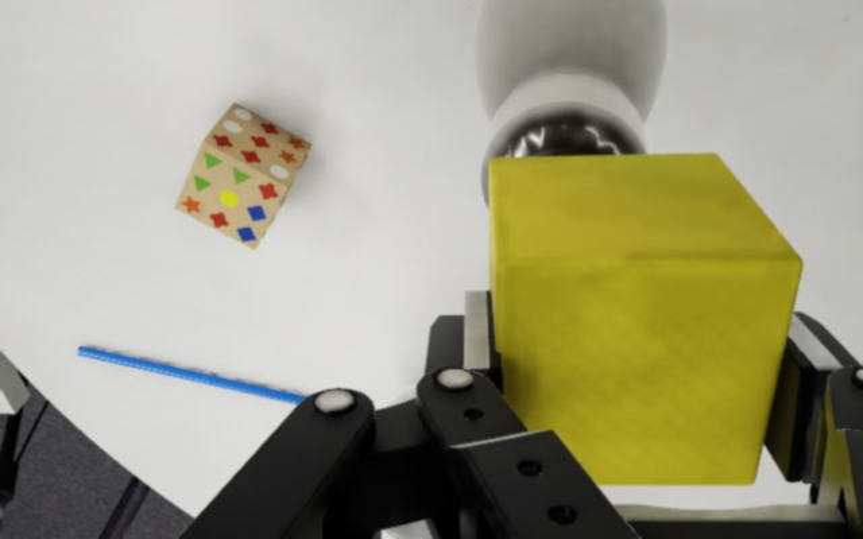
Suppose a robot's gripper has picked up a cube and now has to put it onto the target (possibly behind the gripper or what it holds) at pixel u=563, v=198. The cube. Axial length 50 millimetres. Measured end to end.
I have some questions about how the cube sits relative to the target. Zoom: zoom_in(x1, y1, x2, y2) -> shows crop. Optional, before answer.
zoom_in(343, 19, 863, 539)
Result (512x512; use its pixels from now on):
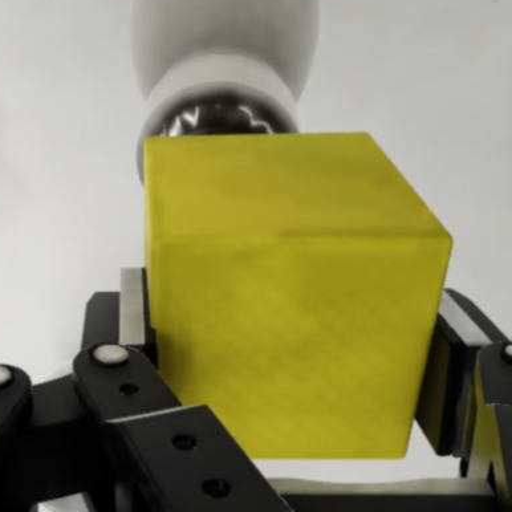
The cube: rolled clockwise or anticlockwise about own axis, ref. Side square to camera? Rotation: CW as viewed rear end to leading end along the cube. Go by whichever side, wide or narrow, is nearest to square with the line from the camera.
Clockwise
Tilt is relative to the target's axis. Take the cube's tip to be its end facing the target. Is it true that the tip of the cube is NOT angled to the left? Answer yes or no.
no
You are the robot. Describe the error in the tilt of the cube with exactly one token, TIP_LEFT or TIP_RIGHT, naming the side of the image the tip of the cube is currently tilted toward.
TIP_LEFT
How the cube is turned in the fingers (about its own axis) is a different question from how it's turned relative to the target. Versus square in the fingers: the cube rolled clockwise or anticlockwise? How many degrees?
0°
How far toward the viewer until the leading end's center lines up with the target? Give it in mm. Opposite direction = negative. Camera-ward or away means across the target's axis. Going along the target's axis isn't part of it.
4.7
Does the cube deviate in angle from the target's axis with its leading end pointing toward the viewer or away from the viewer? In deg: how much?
Away, 7°
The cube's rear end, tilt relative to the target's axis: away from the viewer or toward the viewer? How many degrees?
Toward, 7°
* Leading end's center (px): (248, 230)
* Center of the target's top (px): (216, 177)
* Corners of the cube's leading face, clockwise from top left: (143, 134), (369, 129), (342, 316), (143, 318)
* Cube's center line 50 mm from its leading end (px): (289, 359)
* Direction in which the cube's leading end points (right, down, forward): [0.04, -0.48, 0.88]
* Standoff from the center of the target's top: 17.1 mm
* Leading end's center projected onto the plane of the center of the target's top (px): (247, 192)
